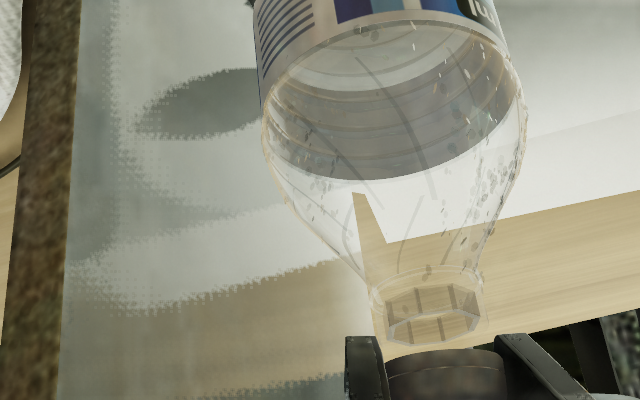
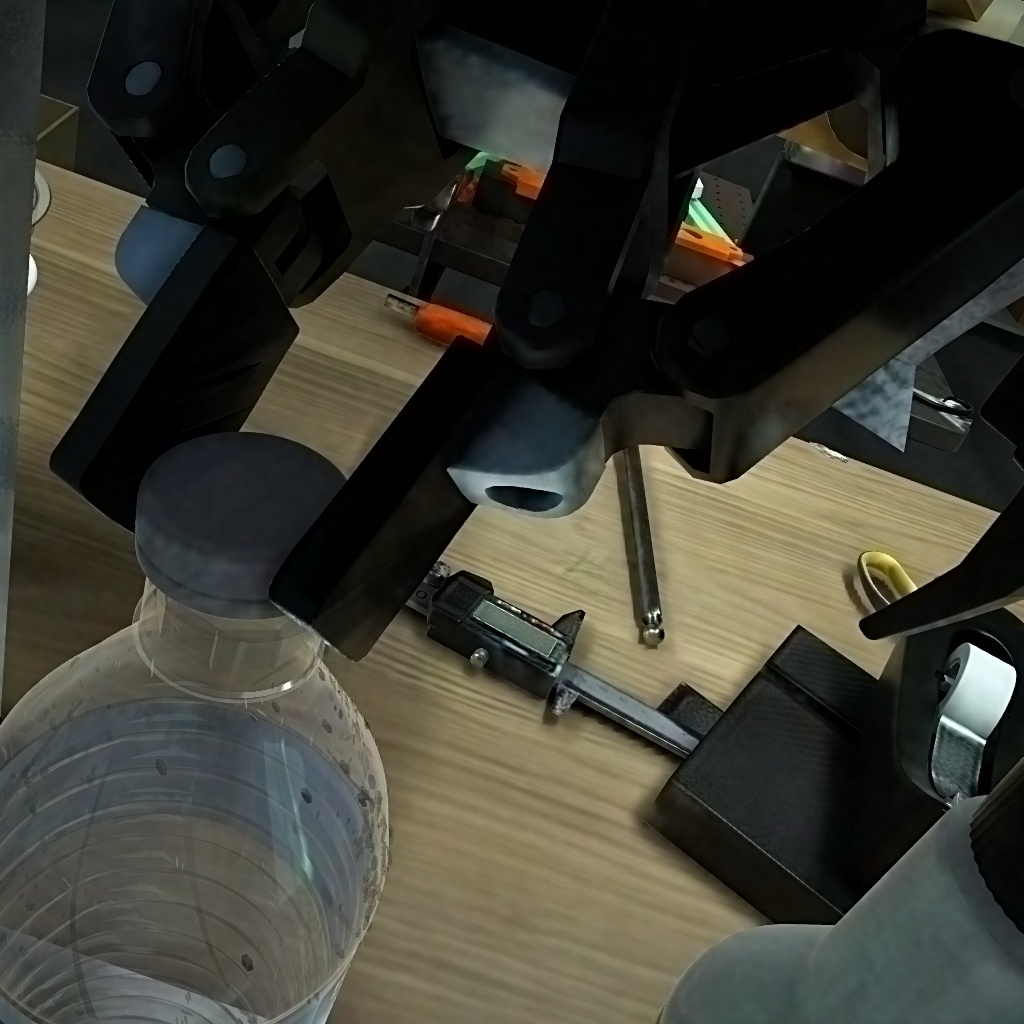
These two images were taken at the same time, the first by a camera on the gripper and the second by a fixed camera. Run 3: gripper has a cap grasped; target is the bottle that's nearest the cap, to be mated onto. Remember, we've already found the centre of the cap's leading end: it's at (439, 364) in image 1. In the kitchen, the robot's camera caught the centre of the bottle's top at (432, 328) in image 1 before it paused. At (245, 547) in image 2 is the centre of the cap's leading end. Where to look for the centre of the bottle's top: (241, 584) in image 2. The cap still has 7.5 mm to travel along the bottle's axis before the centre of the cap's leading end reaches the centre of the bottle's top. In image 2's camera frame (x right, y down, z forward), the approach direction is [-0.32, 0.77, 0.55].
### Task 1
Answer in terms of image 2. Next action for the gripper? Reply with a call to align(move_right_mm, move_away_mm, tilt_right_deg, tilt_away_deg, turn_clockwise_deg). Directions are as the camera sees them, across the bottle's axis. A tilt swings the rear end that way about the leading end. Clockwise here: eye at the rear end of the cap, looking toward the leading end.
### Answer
align(0.6, 1.4, 6, 3, 0)
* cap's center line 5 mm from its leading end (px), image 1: (442, 387)
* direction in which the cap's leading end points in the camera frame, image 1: [-0.06, -0.90, 0.43]
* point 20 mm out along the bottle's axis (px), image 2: (270, 462)
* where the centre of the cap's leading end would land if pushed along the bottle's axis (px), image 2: (235, 590)
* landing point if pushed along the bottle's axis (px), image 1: (433, 331)

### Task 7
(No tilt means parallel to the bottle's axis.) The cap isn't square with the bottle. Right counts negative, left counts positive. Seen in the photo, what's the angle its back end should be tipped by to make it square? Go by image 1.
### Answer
-4°

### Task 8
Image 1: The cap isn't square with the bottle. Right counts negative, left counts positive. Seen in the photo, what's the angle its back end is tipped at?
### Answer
4°
